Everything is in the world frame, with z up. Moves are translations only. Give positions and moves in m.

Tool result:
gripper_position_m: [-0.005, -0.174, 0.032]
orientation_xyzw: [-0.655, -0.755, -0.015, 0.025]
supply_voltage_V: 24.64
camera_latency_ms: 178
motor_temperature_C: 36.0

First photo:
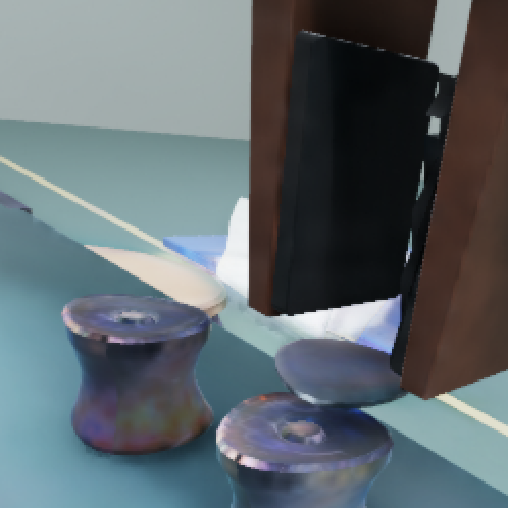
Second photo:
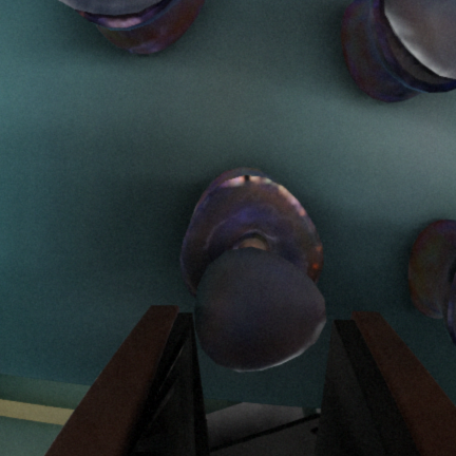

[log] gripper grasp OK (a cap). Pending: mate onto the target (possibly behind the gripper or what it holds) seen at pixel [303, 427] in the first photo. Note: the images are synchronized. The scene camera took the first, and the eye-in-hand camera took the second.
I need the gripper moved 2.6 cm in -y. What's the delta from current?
[0.000, -0.026, 0.000]
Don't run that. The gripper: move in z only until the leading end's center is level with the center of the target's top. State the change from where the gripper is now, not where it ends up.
[0.000, 0.000, -0.006]
